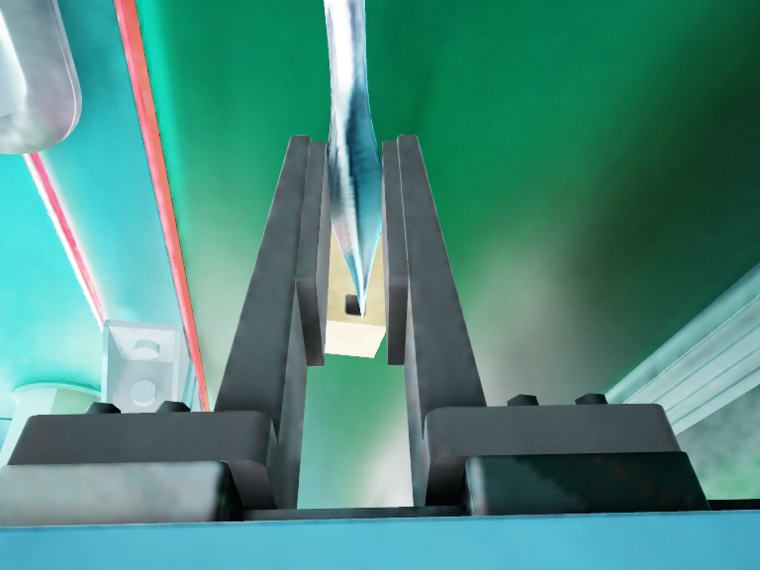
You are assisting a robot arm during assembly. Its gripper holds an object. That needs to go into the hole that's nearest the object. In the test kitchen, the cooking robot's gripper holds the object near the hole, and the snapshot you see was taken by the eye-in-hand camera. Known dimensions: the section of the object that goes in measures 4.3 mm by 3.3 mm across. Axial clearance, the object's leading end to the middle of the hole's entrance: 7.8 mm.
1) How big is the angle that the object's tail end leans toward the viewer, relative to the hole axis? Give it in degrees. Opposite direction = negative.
4
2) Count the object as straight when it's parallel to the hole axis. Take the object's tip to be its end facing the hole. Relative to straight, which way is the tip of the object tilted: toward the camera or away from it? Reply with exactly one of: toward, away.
away
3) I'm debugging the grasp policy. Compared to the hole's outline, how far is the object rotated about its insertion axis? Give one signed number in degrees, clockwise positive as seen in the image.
-11°
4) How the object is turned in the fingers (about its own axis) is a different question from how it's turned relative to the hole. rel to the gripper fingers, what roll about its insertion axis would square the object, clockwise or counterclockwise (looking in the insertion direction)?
clockwise
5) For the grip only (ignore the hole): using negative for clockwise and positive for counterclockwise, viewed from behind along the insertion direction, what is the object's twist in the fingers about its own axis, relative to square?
10°
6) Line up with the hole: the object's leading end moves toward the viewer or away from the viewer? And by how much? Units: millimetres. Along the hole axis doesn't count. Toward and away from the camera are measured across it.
7.7 mm away
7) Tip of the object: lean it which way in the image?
Left
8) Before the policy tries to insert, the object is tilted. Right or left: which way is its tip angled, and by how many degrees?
Right, 12 degrees
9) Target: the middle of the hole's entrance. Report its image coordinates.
(355,305)
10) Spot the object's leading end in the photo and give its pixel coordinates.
(362,315)
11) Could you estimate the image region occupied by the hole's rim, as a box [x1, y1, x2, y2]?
[345, 294, 364, 315]
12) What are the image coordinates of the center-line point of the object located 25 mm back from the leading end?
(359,267)
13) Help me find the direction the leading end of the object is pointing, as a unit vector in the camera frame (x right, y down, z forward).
[0.00, 0.55, 0.83]
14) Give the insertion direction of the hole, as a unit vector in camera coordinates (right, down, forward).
[-0.21, 0.55, 0.81]
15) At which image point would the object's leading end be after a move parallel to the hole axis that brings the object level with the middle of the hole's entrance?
(357,328)
